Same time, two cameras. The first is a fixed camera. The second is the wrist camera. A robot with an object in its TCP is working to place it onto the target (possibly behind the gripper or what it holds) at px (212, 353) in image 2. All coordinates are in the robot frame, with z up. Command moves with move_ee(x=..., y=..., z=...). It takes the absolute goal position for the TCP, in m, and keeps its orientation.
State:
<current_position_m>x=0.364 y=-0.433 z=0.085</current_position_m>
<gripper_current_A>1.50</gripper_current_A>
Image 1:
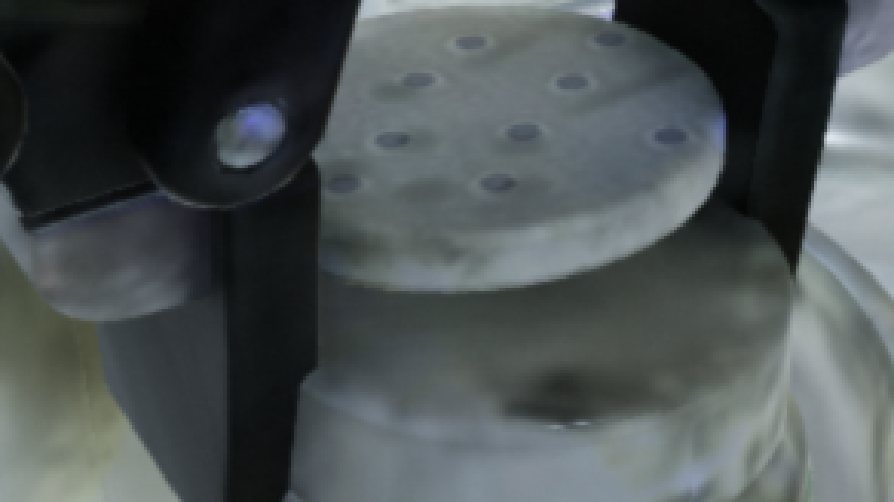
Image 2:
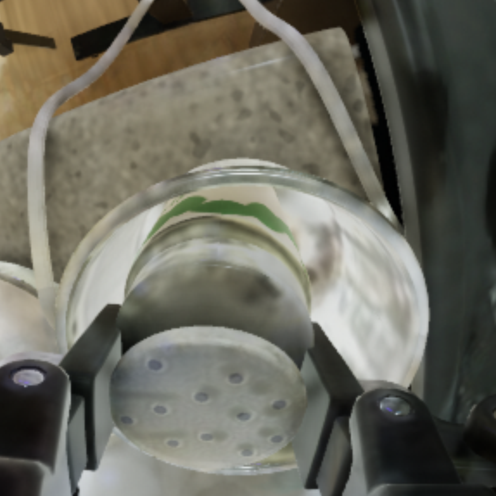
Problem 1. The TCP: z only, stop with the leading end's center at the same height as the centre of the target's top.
move_ee(x=0.364, y=-0.433, z=0.080)
